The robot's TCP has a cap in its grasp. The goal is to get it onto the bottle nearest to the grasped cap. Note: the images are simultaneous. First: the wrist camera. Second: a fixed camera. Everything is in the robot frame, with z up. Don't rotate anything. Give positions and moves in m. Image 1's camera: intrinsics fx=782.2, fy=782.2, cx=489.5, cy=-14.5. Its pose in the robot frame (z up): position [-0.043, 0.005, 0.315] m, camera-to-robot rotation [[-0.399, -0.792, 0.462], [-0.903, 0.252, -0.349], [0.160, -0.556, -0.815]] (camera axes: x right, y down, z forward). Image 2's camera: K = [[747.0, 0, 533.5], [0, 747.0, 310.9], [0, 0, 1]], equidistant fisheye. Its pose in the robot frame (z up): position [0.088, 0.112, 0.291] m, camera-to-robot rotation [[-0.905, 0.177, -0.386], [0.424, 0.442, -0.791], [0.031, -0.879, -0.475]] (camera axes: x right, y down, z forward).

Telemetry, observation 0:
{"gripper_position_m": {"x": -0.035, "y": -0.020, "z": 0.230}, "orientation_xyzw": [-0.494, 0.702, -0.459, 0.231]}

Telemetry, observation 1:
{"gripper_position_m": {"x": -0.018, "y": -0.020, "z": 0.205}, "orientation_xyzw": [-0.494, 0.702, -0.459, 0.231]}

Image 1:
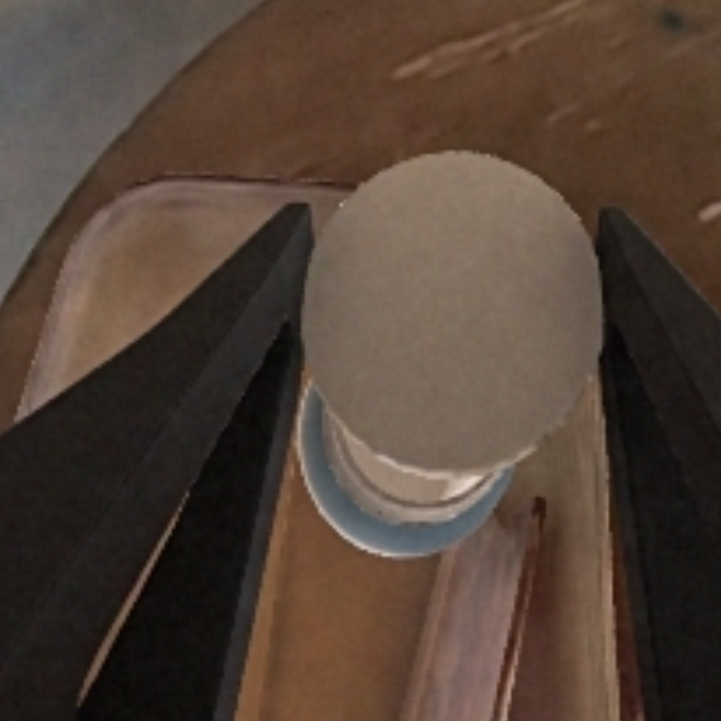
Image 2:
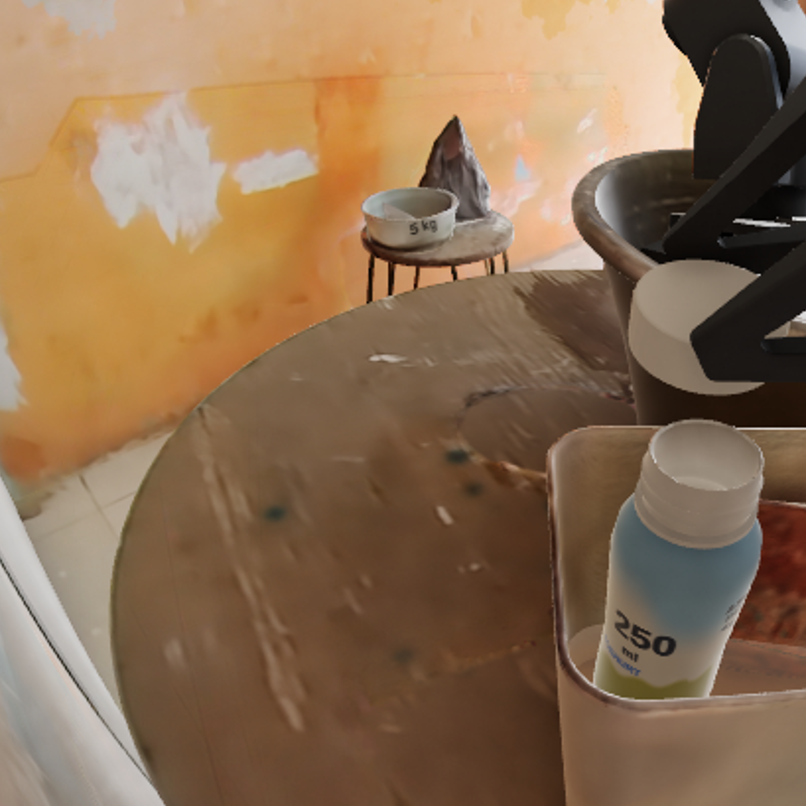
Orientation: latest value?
[-0.494, 0.702, -0.459, 0.231]
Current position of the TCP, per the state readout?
{"x": -0.018, "y": -0.020, "z": 0.205}
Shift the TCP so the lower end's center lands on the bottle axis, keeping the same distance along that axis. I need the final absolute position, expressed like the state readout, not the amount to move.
{"x": -0.024, "y": -0.017, "z": 0.205}
